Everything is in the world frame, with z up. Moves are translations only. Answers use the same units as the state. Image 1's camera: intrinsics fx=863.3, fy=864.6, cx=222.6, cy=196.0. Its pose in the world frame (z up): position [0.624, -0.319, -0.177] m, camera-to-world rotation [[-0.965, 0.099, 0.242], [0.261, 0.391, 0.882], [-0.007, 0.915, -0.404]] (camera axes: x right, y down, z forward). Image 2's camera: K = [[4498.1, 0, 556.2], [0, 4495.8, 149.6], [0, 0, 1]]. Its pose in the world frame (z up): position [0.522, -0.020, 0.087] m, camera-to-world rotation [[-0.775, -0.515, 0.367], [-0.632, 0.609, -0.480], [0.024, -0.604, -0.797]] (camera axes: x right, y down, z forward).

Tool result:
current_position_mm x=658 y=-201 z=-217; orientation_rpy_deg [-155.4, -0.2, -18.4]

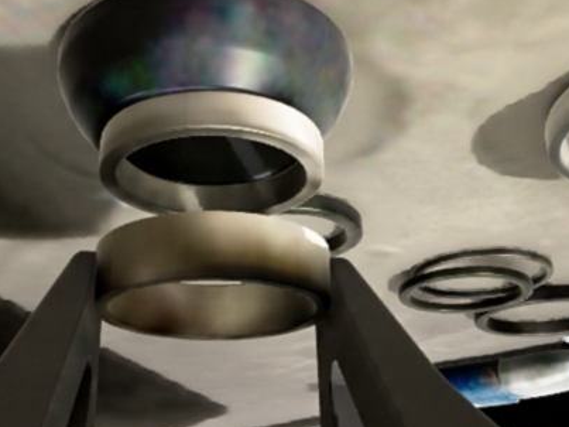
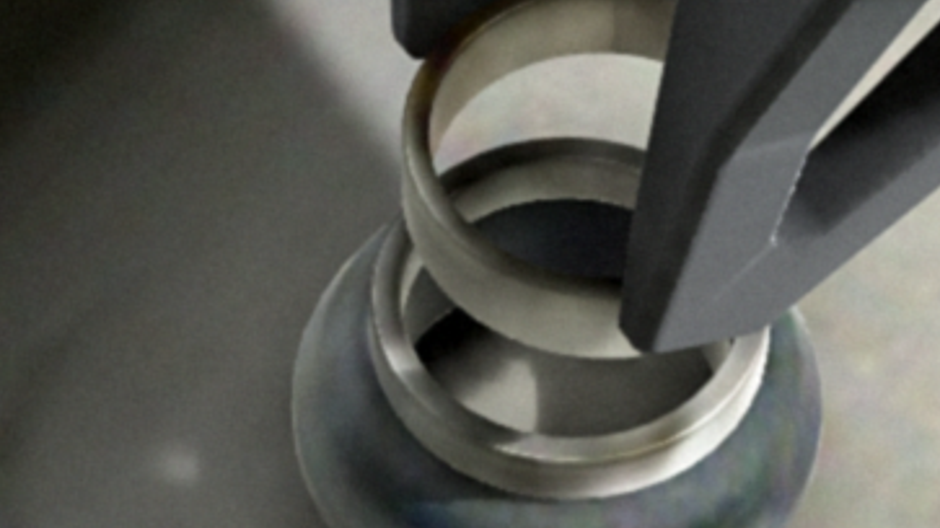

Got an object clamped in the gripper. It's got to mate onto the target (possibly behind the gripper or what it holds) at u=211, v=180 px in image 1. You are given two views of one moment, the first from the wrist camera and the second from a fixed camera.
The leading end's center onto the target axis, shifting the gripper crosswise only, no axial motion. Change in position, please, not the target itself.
x=1 y=3 z=0

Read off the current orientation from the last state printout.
[-155.4, -0.2, -18.4]

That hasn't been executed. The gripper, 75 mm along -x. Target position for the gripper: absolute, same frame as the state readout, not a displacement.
x=583 y=-201 z=-217
